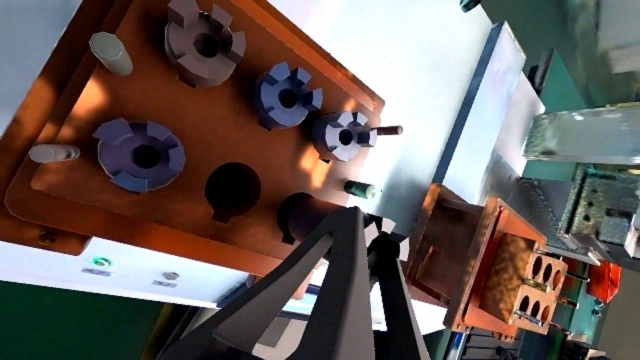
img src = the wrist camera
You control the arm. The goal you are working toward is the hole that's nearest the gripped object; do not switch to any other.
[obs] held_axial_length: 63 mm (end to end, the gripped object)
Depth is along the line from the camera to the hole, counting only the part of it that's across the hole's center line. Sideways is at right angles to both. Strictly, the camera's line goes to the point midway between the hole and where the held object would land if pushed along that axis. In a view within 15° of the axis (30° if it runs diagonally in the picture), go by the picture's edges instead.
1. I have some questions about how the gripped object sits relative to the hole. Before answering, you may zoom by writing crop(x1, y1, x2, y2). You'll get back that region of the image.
crop(250, 130, 410, 290)
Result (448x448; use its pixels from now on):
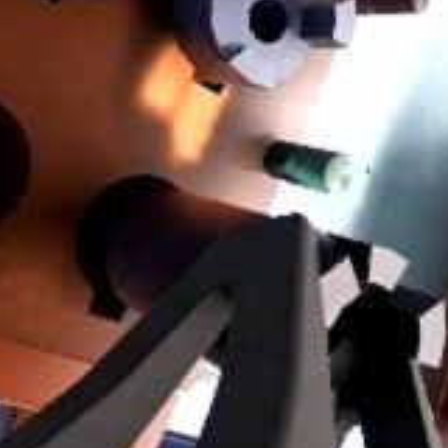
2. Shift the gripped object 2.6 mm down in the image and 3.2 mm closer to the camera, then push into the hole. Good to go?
Not yet. Swing the gripped object's rear end 2° down in the image, pivoting on its leading end. Then make that move, and guide it straight in.
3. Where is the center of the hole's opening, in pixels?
[135, 249]
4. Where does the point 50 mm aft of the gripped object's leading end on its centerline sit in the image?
[314, 321]
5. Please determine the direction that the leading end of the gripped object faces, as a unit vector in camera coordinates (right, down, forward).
[-0.50, -0.08, 0.86]
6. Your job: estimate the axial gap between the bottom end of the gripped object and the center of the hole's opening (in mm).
6.6 mm
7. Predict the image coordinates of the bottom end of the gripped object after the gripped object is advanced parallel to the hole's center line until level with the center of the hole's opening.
[152, 245]
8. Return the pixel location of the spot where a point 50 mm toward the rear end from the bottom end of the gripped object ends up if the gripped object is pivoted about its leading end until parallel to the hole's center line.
[311, 335]
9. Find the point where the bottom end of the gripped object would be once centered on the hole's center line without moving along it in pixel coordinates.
[148, 256]
